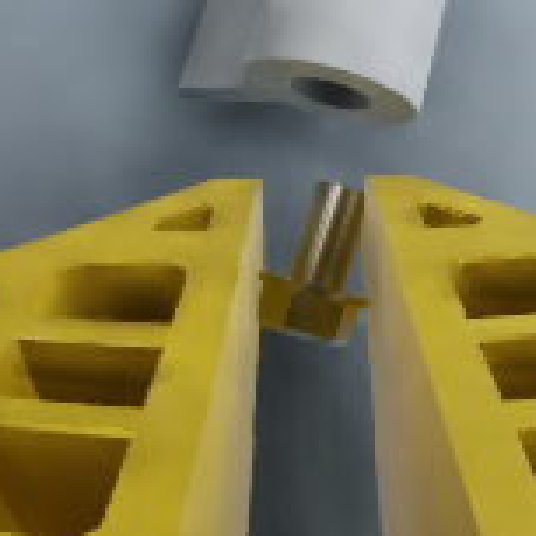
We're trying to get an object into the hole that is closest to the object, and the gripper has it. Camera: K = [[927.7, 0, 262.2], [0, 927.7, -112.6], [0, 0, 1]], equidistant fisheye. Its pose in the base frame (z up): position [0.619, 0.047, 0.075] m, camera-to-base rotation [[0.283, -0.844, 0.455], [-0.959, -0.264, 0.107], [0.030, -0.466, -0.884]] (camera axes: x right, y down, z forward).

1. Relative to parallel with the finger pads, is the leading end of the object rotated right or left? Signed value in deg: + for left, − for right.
-16
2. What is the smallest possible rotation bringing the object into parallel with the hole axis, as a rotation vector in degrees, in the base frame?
[0, 5, 0]
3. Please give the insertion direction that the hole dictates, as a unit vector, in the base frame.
[1.00, 0.00, 0.00]
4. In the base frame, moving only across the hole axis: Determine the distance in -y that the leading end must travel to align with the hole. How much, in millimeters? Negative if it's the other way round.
-4.3
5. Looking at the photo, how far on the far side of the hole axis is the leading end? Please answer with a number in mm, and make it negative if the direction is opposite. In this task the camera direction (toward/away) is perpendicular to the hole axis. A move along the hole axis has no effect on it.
1.7
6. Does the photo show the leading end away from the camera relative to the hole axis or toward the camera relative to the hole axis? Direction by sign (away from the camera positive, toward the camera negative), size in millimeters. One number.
1.7
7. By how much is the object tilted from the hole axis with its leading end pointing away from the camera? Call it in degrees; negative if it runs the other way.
-5
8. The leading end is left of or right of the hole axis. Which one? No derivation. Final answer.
Right
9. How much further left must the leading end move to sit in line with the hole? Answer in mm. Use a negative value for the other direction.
4.2
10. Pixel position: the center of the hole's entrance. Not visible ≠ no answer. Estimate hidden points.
[329, 93]
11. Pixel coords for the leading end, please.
[343, 188]
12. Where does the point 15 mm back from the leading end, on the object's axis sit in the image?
[304, 320]
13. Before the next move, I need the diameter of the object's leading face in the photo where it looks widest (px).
55 px
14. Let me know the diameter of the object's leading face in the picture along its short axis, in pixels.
5 px
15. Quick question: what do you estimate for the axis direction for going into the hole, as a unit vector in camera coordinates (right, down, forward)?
[0.28, -0.84, 0.45]
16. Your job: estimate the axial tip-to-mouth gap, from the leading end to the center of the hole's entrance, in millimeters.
9.6 mm
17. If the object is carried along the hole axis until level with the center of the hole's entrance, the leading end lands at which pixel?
[365, 107]
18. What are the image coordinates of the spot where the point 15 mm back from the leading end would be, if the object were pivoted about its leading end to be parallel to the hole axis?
[305, 320]
